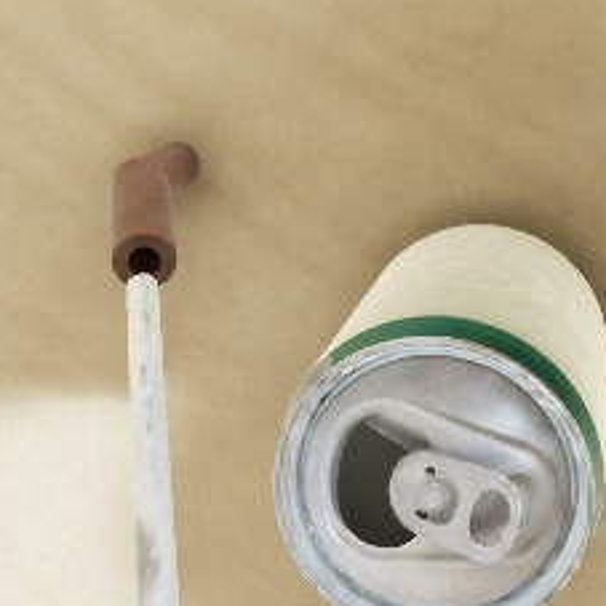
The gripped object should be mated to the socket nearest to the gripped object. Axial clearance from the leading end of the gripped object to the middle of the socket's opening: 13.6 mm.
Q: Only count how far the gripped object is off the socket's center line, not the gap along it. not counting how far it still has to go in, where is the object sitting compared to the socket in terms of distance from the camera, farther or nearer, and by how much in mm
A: nearer, 2.1 mm
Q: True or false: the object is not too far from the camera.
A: True
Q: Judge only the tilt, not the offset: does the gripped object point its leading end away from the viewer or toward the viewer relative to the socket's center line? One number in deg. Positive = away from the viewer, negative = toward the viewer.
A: 0
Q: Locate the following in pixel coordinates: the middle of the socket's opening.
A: (144, 261)
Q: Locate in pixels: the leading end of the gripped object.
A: (142, 287)
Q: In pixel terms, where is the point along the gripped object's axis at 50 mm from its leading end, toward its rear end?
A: (149, 443)
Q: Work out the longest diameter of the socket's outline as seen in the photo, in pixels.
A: 33 px
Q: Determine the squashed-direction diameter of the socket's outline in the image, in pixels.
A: 29 px
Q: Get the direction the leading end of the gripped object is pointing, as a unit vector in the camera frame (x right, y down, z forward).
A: [-0.05, -0.64, 0.77]
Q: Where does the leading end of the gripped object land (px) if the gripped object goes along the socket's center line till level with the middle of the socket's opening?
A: (140, 252)
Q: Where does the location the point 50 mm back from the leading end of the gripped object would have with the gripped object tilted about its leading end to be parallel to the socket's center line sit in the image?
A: (151, 442)
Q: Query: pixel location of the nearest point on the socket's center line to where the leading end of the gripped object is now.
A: (146, 296)
